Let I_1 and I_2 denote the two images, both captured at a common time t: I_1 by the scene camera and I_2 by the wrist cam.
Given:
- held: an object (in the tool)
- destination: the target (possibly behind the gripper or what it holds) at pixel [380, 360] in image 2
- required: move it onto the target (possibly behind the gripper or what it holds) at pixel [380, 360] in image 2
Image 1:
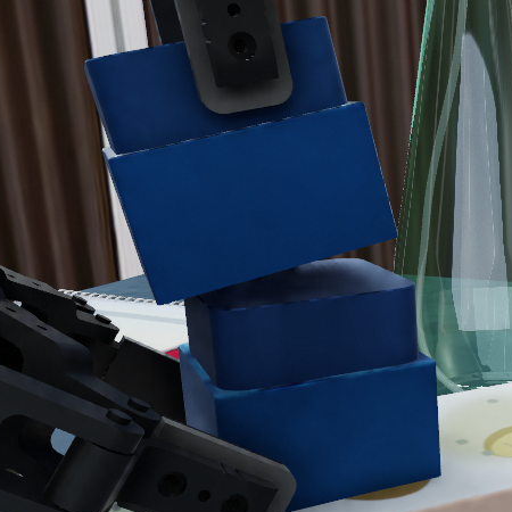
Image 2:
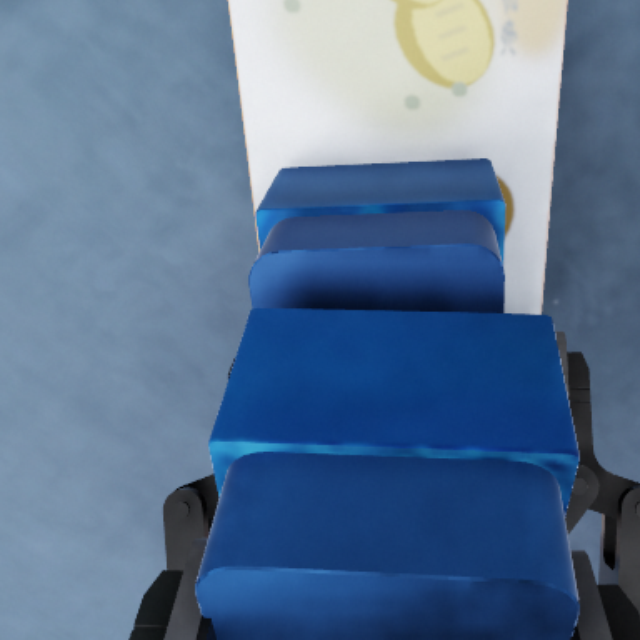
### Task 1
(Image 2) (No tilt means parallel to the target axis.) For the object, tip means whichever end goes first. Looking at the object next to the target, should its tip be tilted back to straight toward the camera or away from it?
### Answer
Its tip should be tilted back away from the camera.
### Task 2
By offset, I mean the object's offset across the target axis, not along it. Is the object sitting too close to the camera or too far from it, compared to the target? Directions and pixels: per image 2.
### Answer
Too far
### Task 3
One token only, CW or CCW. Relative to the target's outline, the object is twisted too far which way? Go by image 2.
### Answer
CW
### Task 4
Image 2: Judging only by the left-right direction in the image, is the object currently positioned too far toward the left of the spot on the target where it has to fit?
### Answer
No
